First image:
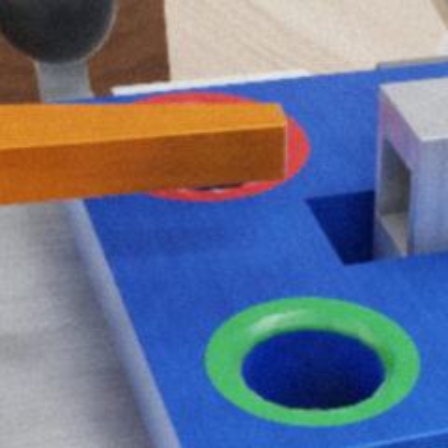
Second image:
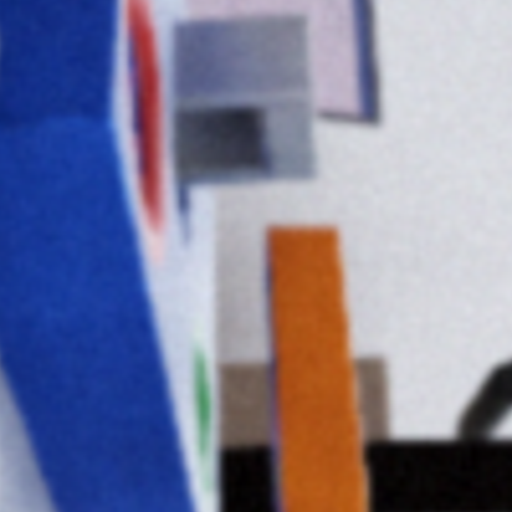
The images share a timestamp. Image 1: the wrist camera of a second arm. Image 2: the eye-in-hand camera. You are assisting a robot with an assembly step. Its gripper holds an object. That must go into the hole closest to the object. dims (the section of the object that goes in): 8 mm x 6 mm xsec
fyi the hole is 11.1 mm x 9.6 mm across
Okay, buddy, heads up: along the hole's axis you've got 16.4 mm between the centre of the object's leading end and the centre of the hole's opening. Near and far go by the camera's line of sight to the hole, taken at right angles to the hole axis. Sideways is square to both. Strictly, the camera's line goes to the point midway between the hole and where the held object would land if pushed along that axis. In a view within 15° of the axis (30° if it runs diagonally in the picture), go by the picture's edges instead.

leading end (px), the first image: (283,141)
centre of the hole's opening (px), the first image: (396,196)
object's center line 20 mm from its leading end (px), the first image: (130,154)
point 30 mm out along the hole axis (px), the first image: (187,223)
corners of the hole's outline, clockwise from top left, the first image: (386,139), (410,175), (406,251), (382,215)
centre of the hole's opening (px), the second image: (213,141)
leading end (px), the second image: (301,238)
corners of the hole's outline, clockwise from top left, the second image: (160,116), (258,109), (264,165), (169,172)
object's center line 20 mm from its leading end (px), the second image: (310,377)
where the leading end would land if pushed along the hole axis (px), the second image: (296,137)
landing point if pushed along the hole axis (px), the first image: (400,128)
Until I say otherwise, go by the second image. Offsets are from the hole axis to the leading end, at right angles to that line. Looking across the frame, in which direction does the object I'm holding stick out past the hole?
To the right.
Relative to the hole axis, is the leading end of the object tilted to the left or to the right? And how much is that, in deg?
0 deg
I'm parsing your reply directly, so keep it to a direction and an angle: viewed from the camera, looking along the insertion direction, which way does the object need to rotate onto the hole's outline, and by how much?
counterclockwise 6°
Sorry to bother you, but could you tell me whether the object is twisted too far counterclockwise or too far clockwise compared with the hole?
Clockwise
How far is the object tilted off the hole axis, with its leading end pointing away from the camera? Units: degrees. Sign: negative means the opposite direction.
2
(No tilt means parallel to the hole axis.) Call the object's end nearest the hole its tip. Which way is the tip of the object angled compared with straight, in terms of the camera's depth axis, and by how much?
Away from the camera, 2°
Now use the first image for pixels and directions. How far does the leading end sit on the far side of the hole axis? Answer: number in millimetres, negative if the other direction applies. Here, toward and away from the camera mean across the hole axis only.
-5
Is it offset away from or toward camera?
Toward
